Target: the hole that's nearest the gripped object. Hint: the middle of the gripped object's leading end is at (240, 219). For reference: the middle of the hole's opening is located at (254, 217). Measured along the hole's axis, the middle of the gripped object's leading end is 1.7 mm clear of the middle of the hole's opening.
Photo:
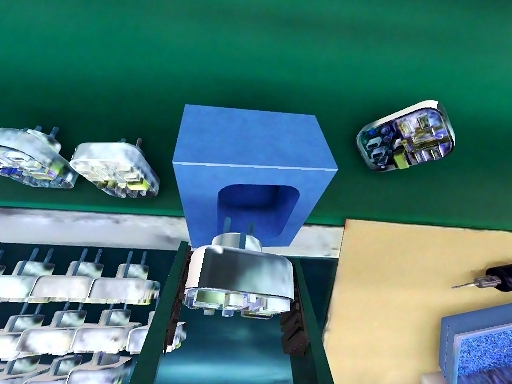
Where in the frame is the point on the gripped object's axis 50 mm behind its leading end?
(232, 287)

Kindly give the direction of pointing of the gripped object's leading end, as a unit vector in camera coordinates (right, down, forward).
[0.06, -0.81, 0.58]

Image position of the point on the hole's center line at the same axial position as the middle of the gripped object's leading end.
(254, 219)

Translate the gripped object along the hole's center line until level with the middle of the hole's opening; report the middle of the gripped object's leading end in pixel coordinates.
(240, 217)

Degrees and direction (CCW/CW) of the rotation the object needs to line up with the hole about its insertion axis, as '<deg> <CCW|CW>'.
9 CCW

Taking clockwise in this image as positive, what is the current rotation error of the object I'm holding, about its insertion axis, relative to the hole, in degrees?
+9°

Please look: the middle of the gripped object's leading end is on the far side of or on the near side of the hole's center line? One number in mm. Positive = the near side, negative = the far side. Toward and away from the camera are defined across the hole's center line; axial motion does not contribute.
1

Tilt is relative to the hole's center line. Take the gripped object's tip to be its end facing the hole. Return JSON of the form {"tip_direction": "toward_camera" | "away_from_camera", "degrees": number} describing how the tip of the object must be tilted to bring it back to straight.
{"tip_direction": "away_from_camera", "degrees": 2}

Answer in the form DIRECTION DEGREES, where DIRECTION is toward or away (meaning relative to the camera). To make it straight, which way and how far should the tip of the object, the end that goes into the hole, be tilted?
away 2

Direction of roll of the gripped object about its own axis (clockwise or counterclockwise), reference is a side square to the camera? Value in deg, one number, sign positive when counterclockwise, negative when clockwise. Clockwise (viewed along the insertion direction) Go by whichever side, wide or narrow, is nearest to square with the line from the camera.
-10

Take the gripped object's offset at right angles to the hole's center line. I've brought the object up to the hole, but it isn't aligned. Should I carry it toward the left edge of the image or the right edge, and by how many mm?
The right edge, 11 mm

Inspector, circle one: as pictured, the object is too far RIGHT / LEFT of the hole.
Left

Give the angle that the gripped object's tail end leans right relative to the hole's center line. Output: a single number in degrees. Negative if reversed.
-8

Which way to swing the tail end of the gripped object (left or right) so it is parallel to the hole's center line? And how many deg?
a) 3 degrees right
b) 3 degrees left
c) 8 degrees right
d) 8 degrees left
c

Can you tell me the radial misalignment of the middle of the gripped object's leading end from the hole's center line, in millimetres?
11 mm
